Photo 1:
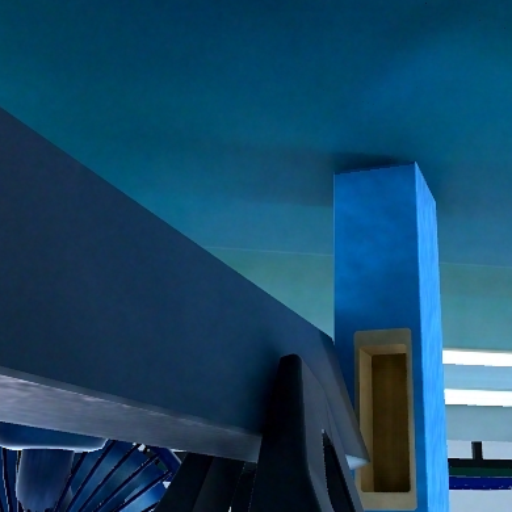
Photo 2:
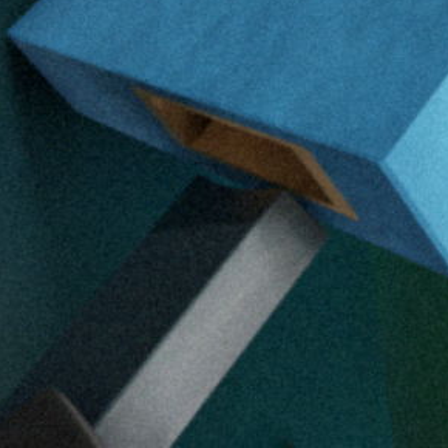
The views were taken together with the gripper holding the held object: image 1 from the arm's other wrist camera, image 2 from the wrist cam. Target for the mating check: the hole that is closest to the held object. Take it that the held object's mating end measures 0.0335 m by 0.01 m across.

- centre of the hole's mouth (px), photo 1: [383, 416]
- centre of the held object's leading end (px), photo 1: [333, 404]
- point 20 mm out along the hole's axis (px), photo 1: [362, 406]
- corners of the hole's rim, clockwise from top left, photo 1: [359, 346], [406, 343], [410, 492], [360, 492]
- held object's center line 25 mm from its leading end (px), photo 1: [298, 389]
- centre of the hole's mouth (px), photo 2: [233, 146]
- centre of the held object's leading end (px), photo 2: [259, 200]
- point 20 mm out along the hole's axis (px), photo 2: [141, 256]
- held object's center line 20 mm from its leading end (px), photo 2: [173, 306]
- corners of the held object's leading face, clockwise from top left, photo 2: [198, 172], [285, 186], [333, 235], [238, 211]
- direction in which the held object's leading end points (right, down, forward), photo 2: [0.62, -0.69, 0.37]
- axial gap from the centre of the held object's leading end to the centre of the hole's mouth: 1.1 mm
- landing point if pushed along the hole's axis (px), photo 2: [263, 194]
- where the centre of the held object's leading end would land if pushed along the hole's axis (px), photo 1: [334, 404]
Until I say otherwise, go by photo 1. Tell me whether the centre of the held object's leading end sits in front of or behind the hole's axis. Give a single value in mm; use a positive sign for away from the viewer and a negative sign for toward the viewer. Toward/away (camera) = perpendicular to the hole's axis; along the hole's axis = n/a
13.0
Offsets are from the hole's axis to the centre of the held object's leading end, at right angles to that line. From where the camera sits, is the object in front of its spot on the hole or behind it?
behind
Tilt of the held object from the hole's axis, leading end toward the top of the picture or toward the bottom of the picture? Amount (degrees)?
1 deg down
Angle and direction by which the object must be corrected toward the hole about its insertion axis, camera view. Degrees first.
18° clockwise
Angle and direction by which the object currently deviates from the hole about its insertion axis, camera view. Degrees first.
18° counterclockwise
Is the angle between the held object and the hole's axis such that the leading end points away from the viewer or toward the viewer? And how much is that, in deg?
1 deg toward
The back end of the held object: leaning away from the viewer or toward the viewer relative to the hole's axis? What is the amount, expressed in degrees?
1 deg away
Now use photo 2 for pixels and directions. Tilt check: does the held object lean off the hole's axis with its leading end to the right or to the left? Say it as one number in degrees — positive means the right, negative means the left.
0
